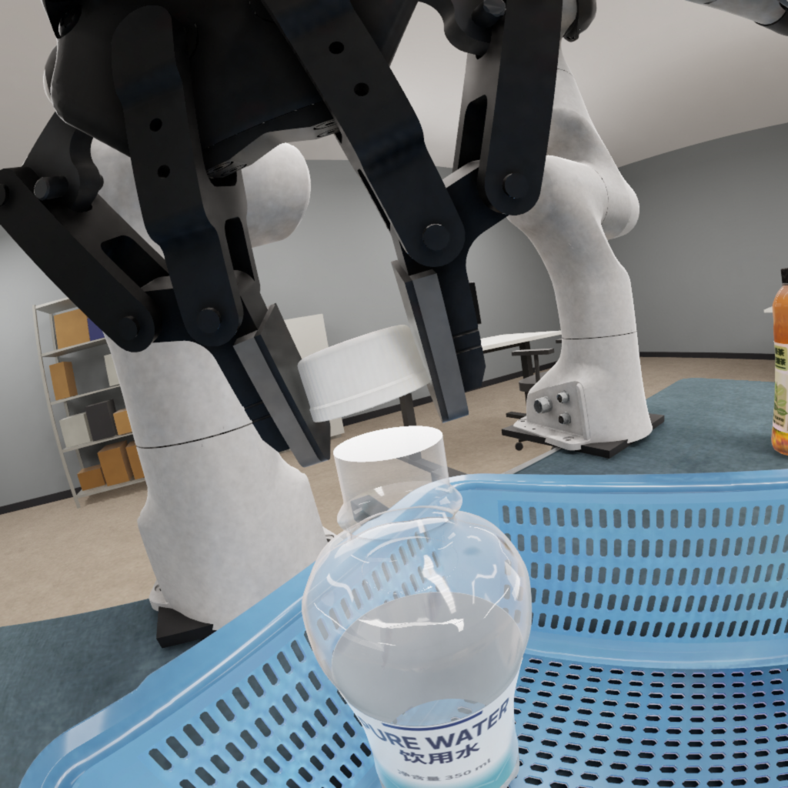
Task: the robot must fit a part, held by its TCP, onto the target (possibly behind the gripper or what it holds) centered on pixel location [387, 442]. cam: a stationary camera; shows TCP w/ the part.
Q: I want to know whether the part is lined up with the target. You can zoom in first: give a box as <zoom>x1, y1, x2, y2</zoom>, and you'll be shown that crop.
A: <zoom>260, 270, 500, 510</zoom>
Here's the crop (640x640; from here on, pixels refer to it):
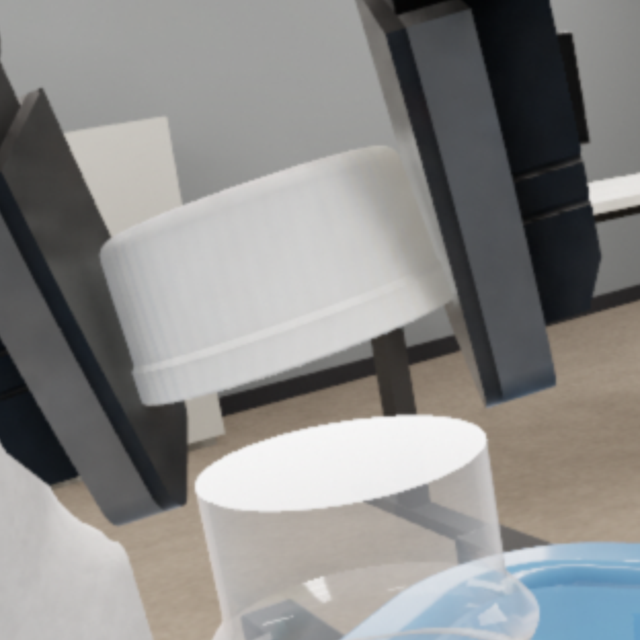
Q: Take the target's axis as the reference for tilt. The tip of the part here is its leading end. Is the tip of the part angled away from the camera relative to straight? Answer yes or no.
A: no
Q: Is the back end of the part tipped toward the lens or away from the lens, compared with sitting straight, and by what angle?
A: Away from the lens, 4°
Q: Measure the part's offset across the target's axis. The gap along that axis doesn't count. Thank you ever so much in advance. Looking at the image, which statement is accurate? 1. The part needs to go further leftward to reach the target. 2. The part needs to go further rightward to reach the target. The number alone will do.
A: 2
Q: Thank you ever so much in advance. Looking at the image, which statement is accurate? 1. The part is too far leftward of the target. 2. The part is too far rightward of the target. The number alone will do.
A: 1
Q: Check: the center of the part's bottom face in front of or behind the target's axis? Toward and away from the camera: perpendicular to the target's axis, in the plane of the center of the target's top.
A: Behind
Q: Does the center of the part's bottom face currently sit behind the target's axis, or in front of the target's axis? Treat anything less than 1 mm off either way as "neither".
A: Behind
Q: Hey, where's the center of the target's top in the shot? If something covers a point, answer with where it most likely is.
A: (339, 458)
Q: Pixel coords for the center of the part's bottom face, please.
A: (298, 347)
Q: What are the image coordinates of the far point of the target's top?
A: (332, 423)
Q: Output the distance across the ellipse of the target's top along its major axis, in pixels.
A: 296
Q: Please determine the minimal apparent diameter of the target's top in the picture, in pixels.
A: 82
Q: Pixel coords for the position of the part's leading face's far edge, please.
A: (298, 333)
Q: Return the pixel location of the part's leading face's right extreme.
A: (453, 293)
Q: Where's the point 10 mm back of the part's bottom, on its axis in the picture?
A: (262, 244)
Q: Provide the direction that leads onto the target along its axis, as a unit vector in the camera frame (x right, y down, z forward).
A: [0.16, 0.97, 0.16]
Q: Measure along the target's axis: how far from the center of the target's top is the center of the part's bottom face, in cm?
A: 0.82 cm
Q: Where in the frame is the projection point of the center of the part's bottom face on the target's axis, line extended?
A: (323, 364)
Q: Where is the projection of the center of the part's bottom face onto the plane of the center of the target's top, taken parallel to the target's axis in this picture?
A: (313, 432)
